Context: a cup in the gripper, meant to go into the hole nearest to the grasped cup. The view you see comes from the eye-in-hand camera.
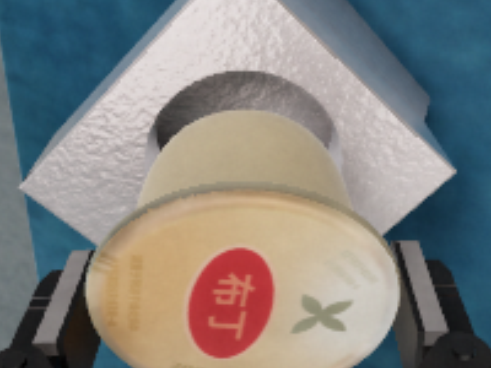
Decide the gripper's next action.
Tilt the cup's rear end 14° toward the camera, pivoting on its leading end. Then guide it straight in.
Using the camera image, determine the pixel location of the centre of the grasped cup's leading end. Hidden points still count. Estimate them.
(245, 180)
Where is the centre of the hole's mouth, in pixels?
(243, 165)
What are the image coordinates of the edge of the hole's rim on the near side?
(244, 69)
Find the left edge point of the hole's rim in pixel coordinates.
(144, 164)
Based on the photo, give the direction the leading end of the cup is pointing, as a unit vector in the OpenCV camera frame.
[-0.03, -0.61, 0.79]
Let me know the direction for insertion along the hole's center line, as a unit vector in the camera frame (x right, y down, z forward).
[-0.03, -0.41, 0.91]
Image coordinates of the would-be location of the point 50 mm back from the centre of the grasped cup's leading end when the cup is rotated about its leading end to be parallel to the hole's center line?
(244, 272)
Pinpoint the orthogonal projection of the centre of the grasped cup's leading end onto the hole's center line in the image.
(243, 179)
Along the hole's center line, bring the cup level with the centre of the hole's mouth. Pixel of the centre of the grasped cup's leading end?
(245, 166)
